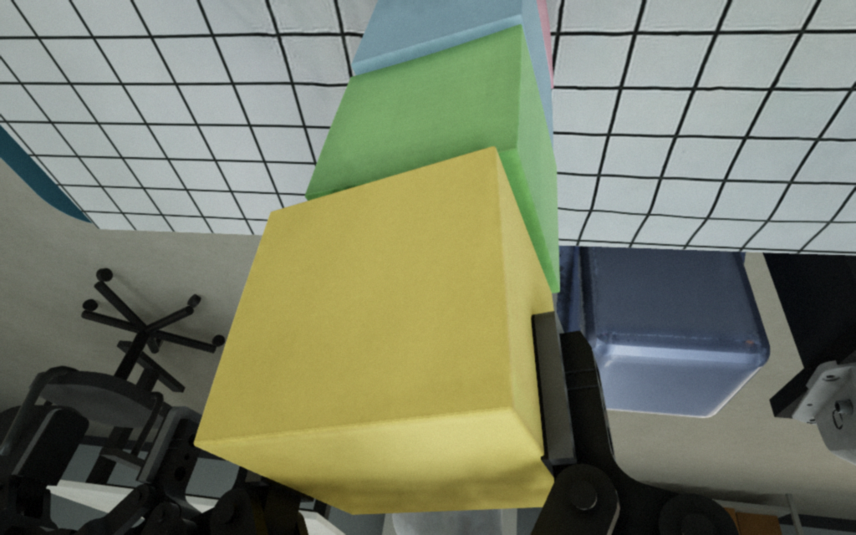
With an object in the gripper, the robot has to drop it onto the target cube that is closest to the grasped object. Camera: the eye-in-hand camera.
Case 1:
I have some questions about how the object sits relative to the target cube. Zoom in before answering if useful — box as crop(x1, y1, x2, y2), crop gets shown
crop(150, 5, 680, 535)
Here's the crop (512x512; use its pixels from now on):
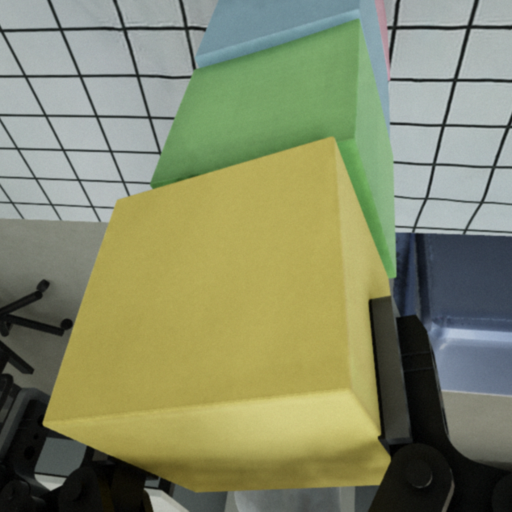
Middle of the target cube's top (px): [280, 236]
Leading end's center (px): [263, 241]
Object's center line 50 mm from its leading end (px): [254, 379]
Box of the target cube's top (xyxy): [144, 140, 398, 296]
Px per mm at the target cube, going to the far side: 1.7
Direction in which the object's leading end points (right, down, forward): [0.04, -0.79, 0.61]
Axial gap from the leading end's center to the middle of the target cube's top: 8 mm
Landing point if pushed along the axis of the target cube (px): [266, 224]
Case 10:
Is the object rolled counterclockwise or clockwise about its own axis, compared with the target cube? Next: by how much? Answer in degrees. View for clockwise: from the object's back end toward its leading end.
Counterclockwise, 0.9°
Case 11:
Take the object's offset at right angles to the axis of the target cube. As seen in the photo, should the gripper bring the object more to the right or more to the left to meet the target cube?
It should bring it more to the right.
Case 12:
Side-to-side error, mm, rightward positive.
-6 mm
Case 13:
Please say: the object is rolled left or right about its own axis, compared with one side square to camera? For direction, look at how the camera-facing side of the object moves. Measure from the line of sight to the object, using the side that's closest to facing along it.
Left
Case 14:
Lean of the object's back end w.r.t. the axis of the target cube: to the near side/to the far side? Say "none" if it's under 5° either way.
none
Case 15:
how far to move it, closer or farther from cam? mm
farther, 5 mm
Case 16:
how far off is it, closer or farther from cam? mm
closer, 5 mm
